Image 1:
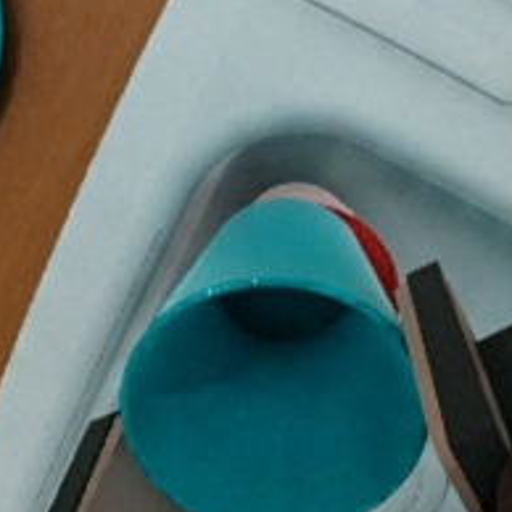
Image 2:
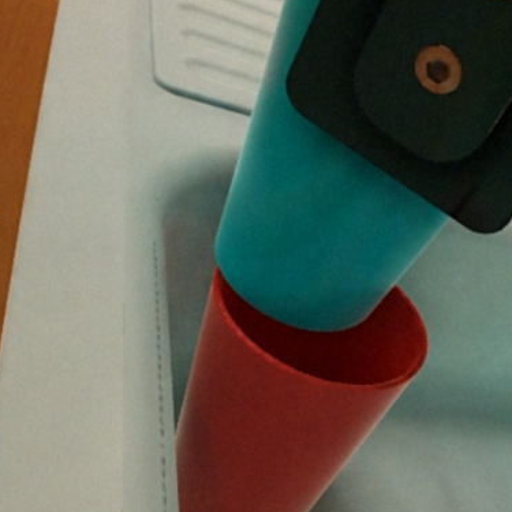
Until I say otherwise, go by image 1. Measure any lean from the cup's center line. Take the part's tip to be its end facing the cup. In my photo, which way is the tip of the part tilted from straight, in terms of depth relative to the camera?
Toward the camera
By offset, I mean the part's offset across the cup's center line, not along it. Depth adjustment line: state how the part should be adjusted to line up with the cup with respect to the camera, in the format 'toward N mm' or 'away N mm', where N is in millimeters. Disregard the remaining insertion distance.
away 7.5 mm
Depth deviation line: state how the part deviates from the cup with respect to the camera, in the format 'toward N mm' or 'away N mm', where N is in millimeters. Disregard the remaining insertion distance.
toward 7.5 mm
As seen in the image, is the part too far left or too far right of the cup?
Too far left
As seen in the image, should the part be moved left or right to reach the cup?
Right
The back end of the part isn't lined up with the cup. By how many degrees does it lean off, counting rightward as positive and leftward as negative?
-2°
